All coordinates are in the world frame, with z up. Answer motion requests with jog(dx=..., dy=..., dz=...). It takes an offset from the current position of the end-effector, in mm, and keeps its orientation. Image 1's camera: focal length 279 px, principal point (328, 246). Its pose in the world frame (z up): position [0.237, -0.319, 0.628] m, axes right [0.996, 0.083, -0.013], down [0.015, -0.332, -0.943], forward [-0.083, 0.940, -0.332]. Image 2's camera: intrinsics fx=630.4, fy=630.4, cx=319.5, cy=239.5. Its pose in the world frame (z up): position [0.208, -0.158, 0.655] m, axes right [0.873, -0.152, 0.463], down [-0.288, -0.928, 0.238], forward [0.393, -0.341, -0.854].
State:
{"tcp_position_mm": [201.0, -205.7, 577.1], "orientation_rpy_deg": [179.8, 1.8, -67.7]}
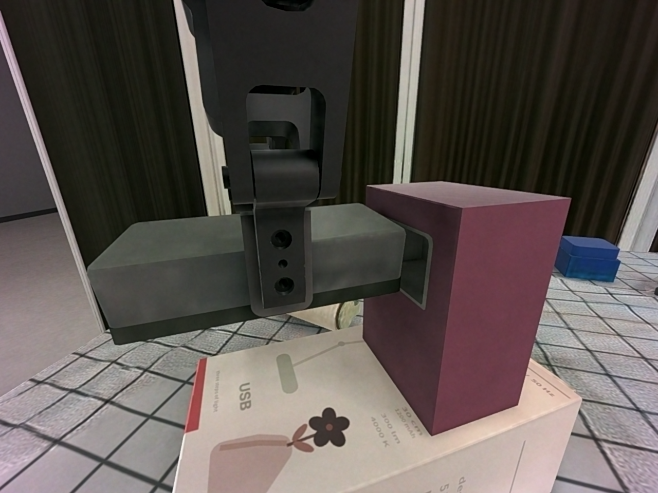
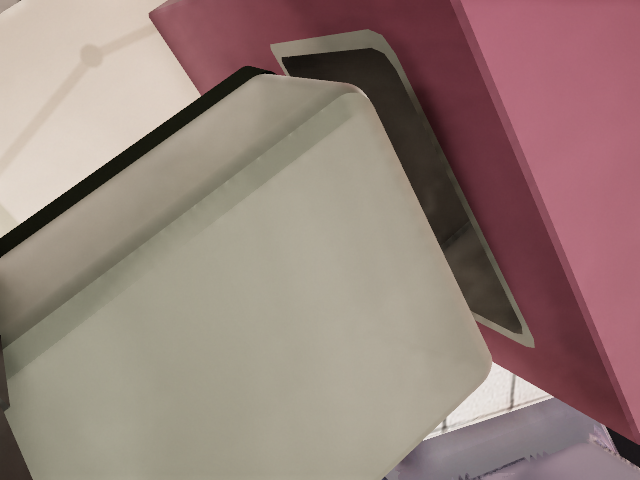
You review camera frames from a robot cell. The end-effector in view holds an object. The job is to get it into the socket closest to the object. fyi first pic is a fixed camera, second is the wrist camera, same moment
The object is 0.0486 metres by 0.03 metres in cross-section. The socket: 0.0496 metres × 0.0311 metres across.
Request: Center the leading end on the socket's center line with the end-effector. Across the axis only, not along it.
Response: jog(dx=1.4, dy=-3.3, dz=-6.1)
